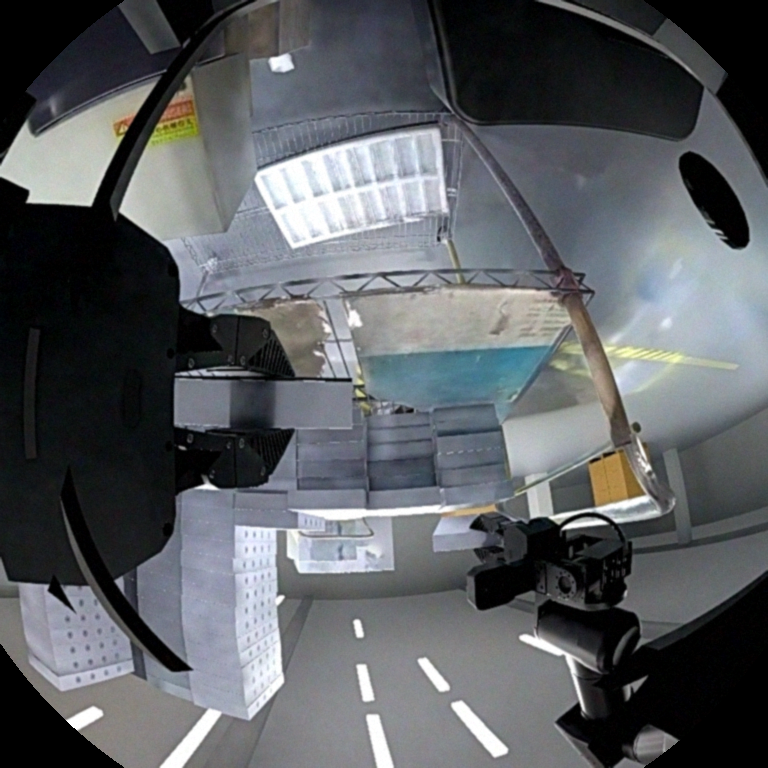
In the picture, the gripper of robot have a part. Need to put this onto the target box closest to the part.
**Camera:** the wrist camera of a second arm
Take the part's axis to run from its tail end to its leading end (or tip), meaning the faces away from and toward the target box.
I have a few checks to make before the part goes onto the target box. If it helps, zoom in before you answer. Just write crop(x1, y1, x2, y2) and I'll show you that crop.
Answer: crop(400, 430, 540, 570)
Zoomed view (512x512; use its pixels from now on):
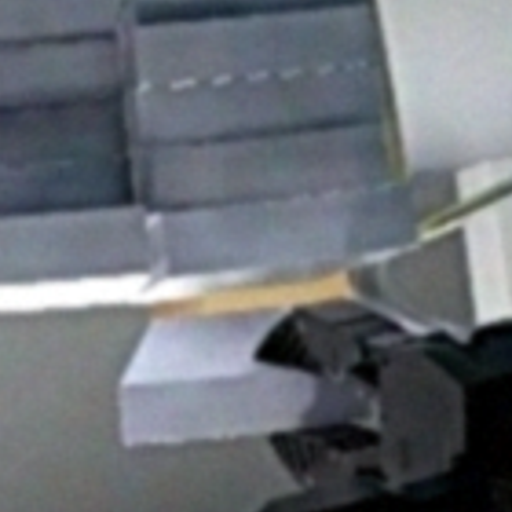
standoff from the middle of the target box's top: 27.8 mm
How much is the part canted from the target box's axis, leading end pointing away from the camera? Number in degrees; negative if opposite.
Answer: -11
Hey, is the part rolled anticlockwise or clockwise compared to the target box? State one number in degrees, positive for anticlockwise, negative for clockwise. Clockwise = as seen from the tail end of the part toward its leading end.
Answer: 12
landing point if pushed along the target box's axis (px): [239, 286]
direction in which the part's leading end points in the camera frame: [-0.08, -0.96, 0.27]
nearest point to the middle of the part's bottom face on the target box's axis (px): [260, 334]
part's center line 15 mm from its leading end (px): [246, 364]
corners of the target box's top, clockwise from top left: [127, 304], [167, 278], [420, 245], [317, 282]
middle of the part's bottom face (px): [244, 337]
